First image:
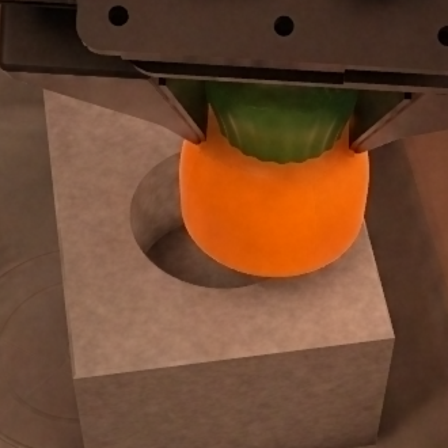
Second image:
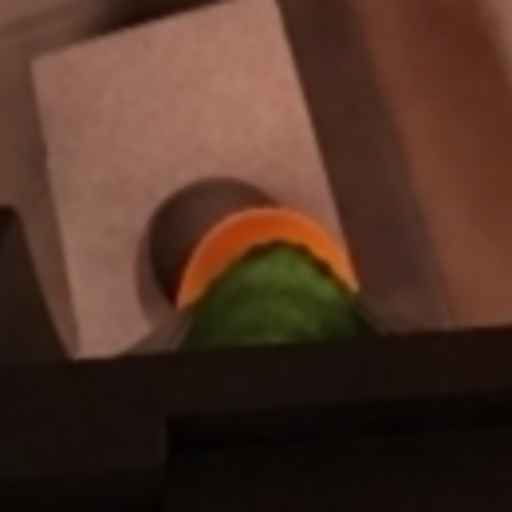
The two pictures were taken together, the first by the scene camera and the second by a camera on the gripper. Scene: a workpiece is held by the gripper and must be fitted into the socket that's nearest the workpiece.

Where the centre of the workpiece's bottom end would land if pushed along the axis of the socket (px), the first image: (271, 235)
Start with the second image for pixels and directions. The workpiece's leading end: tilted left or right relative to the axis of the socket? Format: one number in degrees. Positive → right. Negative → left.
+0.5
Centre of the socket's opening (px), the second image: (218, 270)
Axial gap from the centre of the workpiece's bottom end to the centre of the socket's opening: 8.4 mm
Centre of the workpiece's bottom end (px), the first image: (272, 209)
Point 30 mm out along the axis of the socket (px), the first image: (221, 116)
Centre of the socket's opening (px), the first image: (221, 213)
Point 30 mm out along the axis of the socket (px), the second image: (212, 312)
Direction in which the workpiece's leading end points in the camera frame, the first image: [-0.05, 0.64, 0.76]
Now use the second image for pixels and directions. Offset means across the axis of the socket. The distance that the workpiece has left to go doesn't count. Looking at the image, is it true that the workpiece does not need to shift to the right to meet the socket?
Yes
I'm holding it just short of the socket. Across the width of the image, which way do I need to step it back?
To the left.
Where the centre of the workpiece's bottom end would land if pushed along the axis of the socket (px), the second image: (266, 291)
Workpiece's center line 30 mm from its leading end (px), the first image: (277, 98)
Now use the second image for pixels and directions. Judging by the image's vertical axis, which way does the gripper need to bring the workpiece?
Up
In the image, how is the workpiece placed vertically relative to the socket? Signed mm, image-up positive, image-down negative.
-4.2 mm
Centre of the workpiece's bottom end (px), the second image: (267, 303)
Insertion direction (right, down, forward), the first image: [-0.05, 0.57, 0.82]
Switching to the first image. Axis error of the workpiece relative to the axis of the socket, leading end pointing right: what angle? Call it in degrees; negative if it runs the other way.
0.0
